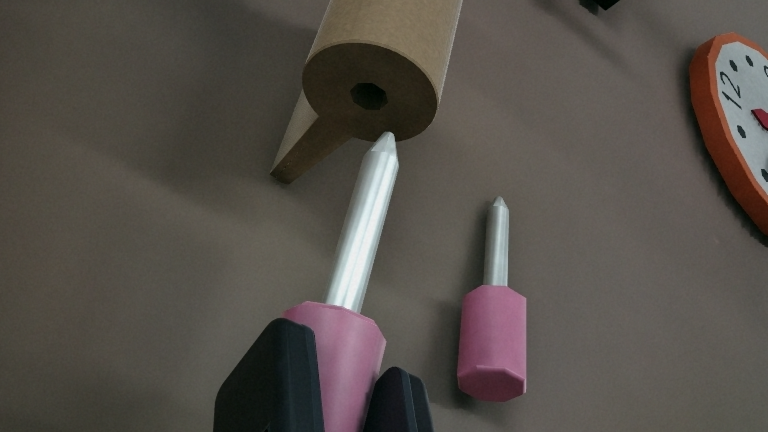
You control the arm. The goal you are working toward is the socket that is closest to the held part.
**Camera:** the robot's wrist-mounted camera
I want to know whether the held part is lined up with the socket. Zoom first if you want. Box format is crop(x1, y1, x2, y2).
crop(280, 30, 500, 250)
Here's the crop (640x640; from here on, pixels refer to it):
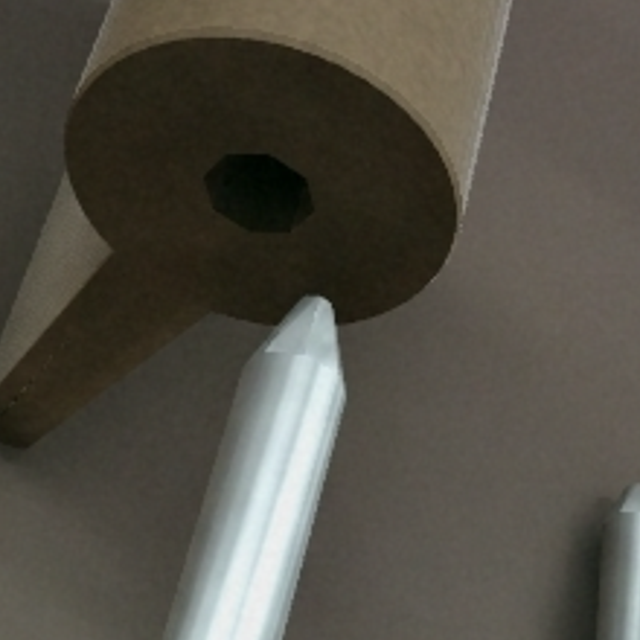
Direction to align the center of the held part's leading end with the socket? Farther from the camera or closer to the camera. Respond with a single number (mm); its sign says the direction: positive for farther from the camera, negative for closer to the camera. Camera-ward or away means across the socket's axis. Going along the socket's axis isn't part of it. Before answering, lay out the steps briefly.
Leading end at (317, 302), socket at (259, 193)
Gap along the axis ≈ 8.4 mm
Pushed straight in, it lands at (339, 219)
Its miss has a component of 1.0 px farther from the camera
Scale that way ≈ 9.19 px/mm
Offset = 1.0 / 9.19 = 0.1 mm
So: -0.1
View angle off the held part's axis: 56°
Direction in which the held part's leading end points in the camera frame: [0.23, -0.86, 0.46]
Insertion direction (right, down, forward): [0.21, -0.81, 0.55]
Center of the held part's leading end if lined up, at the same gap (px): (233, 277)
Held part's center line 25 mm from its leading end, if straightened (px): (239, 588)
